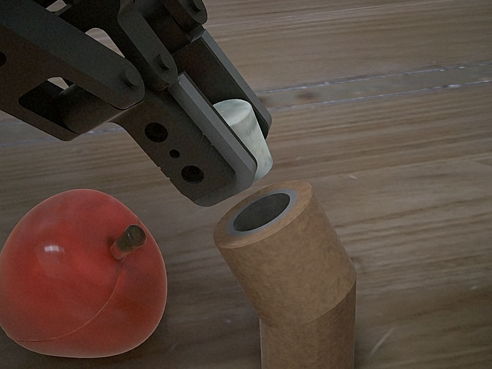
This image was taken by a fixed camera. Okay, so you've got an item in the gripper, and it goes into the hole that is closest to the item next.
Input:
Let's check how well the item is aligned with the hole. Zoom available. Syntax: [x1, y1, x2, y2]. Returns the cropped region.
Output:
[130, 70, 350, 290]
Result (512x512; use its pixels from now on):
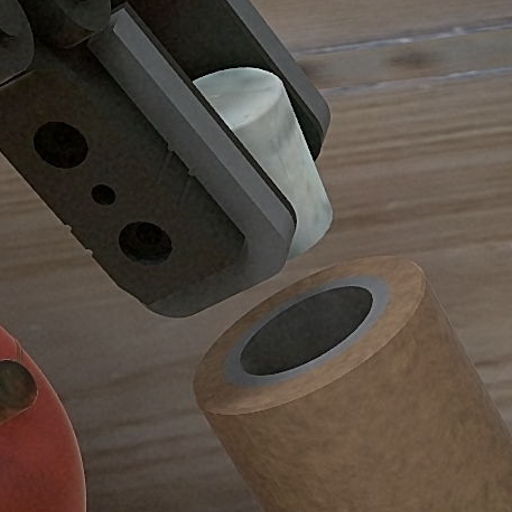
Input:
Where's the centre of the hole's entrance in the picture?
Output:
x=305, y=330
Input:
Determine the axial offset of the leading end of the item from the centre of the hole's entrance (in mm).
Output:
15 mm
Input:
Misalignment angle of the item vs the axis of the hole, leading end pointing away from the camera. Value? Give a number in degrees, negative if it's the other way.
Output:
12
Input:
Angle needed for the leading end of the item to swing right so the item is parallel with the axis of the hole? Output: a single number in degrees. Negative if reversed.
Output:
9
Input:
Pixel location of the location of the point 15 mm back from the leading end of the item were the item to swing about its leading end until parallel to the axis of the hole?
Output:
x=208, y=133
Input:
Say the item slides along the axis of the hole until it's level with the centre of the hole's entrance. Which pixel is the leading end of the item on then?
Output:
x=317, y=324
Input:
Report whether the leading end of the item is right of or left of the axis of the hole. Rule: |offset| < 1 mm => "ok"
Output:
right
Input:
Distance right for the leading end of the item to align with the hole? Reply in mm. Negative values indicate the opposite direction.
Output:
-2
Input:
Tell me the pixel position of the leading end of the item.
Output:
x=263, y=229
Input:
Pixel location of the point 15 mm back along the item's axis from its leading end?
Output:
x=230, y=132
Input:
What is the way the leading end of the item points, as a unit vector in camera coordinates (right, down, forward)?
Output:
[0.27, 0.80, 0.53]
